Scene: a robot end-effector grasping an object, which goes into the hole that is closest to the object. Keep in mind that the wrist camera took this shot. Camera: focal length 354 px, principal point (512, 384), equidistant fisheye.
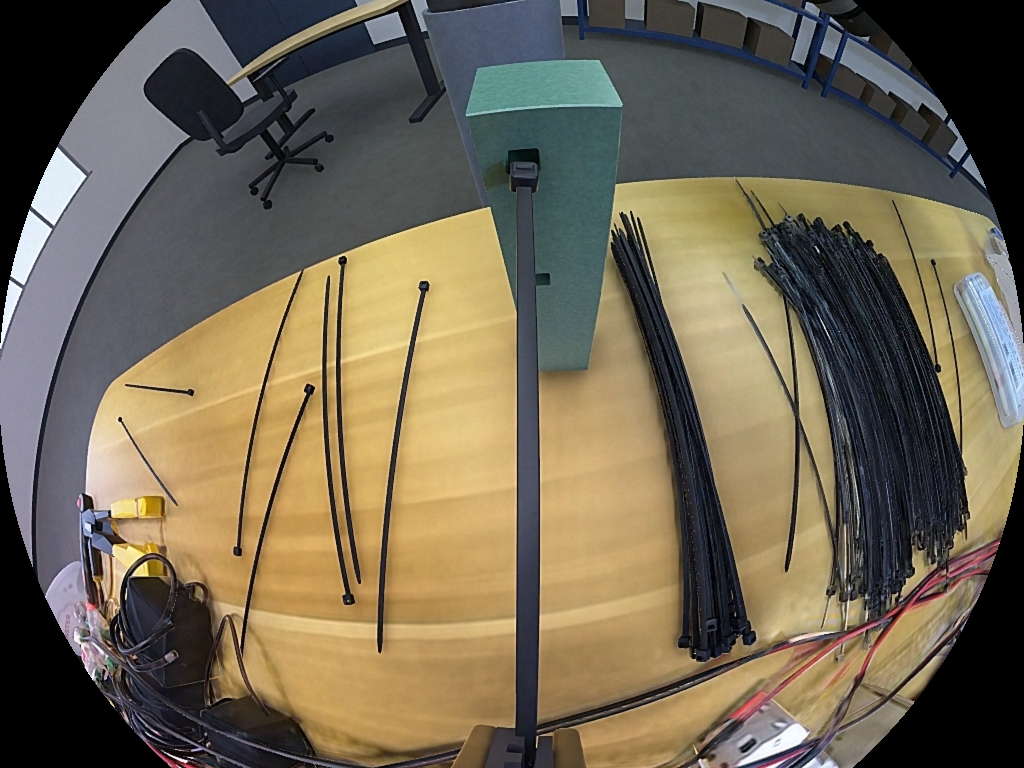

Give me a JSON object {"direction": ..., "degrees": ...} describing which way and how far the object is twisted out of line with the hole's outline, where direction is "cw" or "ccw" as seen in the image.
{"direction": "cw", "degrees": 10}
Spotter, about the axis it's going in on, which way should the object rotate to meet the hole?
Counterclockwise
